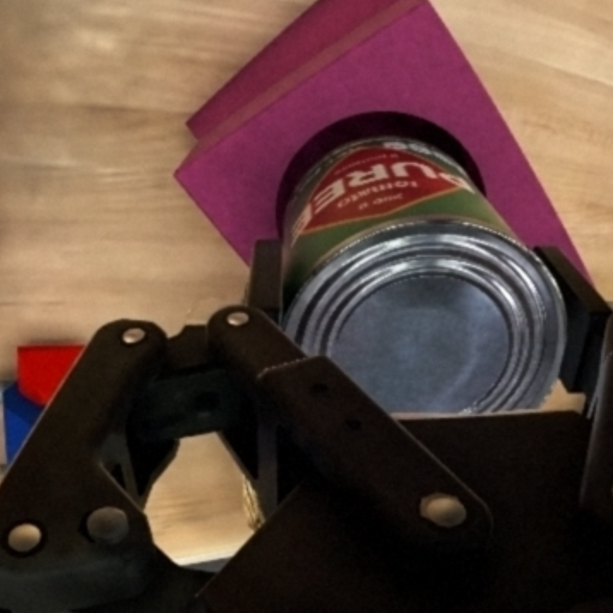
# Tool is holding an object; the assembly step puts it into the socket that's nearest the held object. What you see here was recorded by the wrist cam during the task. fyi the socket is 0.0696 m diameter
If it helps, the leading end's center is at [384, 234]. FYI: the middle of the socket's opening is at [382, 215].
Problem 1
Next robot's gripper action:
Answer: Tilt the object's back end 4 degrees left, pivoting on its leading end. Move the object 6 mm towards the camera. Then slide it straight in.
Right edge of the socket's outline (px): [486, 198]
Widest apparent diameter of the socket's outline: 211 px
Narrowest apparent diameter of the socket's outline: 196 px
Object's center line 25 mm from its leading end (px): [395, 266]
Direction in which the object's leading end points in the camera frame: [-0.05, -0.42, 0.91]
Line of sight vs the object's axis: 23 degrees
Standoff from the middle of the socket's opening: 3 mm
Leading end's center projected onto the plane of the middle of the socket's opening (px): [384, 231]
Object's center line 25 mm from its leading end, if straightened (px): [390, 269]
